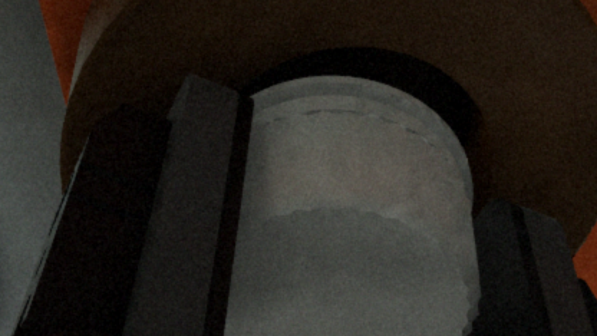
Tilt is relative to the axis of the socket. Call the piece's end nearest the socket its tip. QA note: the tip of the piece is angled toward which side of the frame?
Right

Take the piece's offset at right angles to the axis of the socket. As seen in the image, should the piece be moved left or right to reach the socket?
Right
